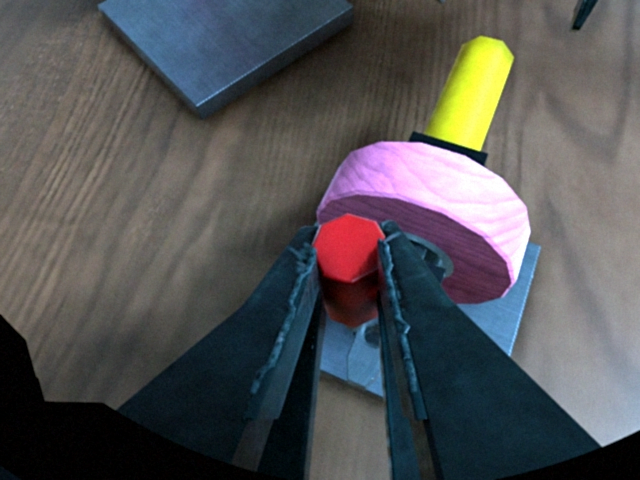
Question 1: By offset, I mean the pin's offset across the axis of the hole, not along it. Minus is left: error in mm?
-6.3 mm
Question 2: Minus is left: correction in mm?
6.3 mm
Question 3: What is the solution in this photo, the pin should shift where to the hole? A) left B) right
B
